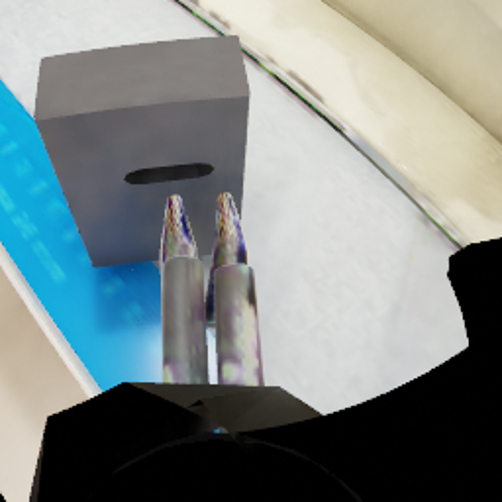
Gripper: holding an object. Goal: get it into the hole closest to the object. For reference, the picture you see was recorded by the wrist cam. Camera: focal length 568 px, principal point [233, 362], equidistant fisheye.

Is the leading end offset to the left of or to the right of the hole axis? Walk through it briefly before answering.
Leading end at [199, 194], hole at [169, 173]
Gap along the axis ≈ 6.0 mm
Pushed straight in, it lands at [196, 170]
Its miss has a component of 27.9 px right
Scale that way ≈ 4.94 px/mm
Offset = 27.9 / 4.94 = 5.6 mm
=> Right
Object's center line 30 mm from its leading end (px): [205, 334]
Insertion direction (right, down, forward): [-0.12, -0.94, 0.31]
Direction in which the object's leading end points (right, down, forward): [-0.06, -0.94, 0.33]
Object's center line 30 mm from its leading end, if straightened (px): [216, 334]
